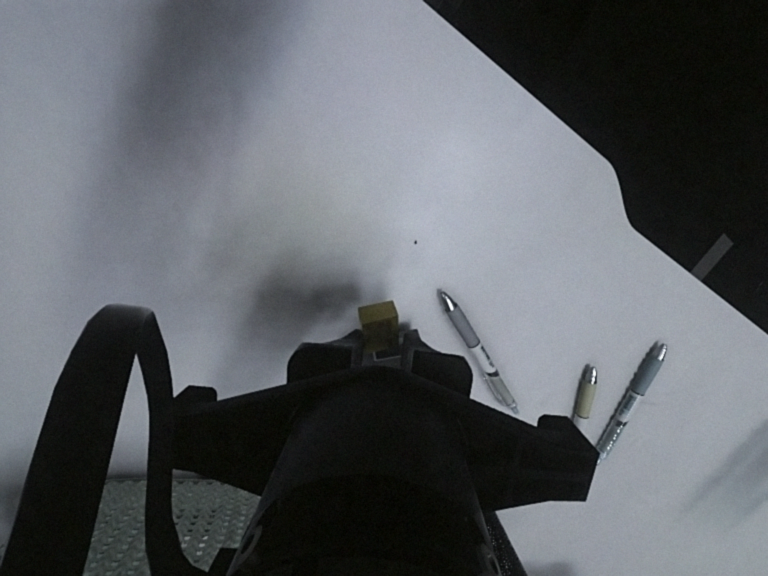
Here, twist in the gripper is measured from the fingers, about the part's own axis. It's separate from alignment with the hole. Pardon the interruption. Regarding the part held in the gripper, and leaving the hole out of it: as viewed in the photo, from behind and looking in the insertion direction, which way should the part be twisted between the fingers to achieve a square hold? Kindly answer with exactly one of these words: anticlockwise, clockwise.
clockwise

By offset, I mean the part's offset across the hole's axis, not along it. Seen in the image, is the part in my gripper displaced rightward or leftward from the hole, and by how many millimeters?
Leftward, 7.4 mm

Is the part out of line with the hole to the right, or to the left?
left

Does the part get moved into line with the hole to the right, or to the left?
right

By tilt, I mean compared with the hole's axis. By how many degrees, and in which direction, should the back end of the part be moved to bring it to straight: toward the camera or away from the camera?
9°, away from the camera

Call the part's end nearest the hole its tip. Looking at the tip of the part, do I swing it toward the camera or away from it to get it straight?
Toward

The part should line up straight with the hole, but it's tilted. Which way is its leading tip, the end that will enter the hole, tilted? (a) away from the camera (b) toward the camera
a

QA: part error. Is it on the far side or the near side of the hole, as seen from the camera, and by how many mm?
Near side, 10.2 mm

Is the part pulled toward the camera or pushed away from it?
pulled

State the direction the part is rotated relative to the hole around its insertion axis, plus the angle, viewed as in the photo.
counterclockwise, 4°

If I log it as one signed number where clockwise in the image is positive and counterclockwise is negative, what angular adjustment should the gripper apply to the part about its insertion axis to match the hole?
4°

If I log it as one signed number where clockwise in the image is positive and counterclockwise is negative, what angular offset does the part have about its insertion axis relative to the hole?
-4°
